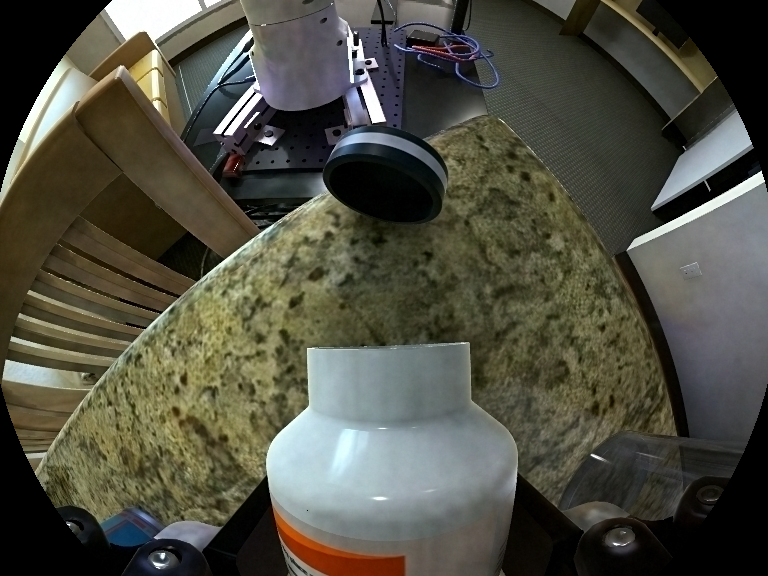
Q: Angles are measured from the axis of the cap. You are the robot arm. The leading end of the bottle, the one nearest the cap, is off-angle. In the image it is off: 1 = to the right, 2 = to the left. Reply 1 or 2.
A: 2
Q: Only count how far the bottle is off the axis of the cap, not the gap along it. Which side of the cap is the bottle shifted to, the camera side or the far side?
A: The camera side, 24 mm.
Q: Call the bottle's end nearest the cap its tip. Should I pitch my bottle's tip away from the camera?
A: No.
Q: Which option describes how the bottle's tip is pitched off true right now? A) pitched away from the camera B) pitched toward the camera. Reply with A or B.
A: A
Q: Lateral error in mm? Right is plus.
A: 13 mm
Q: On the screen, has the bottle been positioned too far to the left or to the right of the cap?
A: It has been positioned too far to the right.
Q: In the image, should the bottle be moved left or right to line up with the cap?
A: Left
